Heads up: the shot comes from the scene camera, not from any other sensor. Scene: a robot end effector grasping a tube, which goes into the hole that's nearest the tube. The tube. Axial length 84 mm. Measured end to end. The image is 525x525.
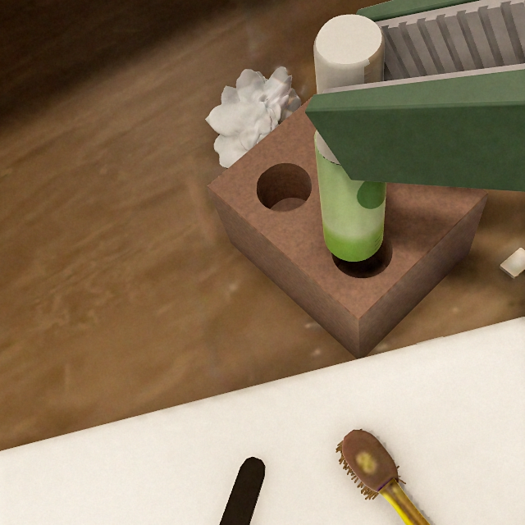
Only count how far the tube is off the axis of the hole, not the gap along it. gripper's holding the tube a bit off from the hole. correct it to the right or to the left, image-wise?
to the right
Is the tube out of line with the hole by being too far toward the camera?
No
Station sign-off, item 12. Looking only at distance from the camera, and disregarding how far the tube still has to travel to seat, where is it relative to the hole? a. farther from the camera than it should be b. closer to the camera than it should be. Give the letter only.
a
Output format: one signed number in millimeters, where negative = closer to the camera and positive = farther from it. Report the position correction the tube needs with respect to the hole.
-1.1
